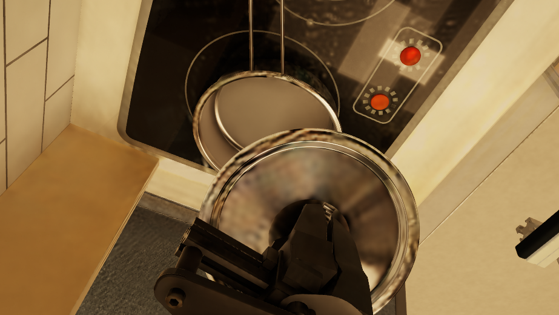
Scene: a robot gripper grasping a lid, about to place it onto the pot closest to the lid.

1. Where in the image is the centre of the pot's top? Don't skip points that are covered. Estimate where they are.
(266, 139)
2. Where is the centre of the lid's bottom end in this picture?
(308, 235)
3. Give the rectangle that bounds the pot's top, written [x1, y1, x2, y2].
[191, 71, 342, 194]
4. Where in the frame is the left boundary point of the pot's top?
(191, 124)
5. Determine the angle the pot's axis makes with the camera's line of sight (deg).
39
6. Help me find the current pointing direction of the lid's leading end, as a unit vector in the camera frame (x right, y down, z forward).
[-0.02, -0.21, 0.98]
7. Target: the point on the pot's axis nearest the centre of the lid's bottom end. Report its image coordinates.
(235, 249)
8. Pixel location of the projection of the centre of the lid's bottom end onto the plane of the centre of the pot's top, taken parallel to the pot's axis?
(321, 123)
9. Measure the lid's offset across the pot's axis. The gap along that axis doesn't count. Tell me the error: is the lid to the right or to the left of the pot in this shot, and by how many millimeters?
To the right, 32.3 millimeters
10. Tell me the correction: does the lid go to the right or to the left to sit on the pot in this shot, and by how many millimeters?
To the left, 32.3 millimeters
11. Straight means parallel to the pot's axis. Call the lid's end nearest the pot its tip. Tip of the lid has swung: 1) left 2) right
1
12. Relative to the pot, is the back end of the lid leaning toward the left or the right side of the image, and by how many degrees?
Toward the right side, 3 degrees
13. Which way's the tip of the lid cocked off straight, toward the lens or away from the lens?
Away
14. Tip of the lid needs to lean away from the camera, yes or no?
No
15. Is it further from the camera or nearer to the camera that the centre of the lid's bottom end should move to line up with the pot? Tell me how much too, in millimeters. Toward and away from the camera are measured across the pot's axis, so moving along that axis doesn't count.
20.9 mm further
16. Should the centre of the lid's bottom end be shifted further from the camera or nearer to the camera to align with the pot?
Further
